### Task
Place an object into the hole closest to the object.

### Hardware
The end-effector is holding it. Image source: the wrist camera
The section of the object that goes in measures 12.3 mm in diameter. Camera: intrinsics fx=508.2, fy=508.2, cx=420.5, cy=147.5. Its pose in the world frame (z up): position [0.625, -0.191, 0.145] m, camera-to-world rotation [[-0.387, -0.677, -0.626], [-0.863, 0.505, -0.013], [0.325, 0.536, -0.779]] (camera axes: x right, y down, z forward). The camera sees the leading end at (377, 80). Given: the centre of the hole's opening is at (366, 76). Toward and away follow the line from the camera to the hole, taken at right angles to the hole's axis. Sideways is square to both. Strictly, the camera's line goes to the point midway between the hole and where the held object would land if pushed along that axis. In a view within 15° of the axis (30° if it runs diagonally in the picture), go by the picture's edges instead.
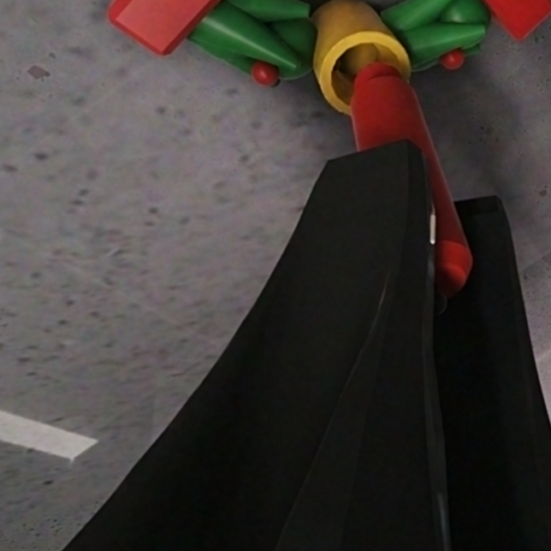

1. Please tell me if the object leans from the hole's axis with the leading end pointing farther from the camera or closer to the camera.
Closer
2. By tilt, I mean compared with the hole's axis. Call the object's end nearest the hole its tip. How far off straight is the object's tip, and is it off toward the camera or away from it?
4°, toward the camera
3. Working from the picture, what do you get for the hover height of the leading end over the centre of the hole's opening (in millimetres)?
4 mm
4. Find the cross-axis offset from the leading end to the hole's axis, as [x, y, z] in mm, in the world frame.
[0.5, 1.8, 0.0]
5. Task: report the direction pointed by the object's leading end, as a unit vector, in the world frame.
[0.06, -0.16, -0.99]
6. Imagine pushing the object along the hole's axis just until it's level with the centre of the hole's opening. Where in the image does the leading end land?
(373, 74)
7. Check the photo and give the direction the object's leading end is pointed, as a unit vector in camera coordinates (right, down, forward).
[-0.21, -0.65, 0.73]
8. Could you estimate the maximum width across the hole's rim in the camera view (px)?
71 px
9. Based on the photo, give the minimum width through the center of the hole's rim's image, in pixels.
63 px
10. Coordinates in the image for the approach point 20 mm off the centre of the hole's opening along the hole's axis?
(388, 113)
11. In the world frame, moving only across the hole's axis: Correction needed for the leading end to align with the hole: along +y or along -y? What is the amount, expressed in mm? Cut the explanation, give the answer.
+y, 2 mm
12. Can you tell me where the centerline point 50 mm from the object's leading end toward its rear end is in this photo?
(417, 234)
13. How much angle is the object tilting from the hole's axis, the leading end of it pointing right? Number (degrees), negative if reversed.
9
